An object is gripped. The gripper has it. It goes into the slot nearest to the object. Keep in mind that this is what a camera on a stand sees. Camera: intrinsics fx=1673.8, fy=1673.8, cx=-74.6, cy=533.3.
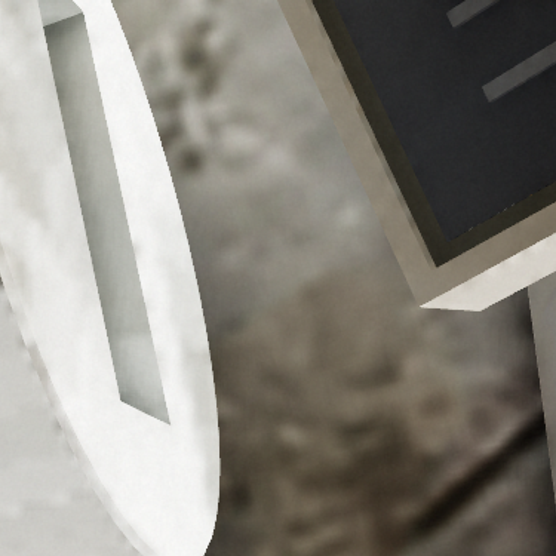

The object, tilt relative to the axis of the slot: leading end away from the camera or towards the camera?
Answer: Away
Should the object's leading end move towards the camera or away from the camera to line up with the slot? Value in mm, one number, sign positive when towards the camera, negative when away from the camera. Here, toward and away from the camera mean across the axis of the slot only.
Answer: +2.5
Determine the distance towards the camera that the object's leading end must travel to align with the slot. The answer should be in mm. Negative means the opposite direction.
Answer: +2.5
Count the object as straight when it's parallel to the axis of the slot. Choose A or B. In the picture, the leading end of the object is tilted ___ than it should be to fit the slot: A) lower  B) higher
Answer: A
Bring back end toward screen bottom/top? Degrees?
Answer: Toward screen bottom, 15°
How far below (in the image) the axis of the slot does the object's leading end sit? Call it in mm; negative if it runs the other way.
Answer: -0.1
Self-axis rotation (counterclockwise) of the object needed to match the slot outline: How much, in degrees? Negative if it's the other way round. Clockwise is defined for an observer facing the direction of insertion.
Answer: -3
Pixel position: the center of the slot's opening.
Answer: (100, 193)
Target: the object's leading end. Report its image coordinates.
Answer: (357, 109)
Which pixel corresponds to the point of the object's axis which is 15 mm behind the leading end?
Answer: (509, 11)
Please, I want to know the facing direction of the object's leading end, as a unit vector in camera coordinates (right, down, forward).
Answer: [-0.70, 0.39, 0.60]
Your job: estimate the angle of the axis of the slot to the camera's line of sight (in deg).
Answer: 77°
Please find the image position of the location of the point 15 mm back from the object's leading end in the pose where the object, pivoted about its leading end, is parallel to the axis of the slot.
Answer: (531, 53)
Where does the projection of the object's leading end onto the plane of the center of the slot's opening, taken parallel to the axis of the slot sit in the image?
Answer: (106, 190)
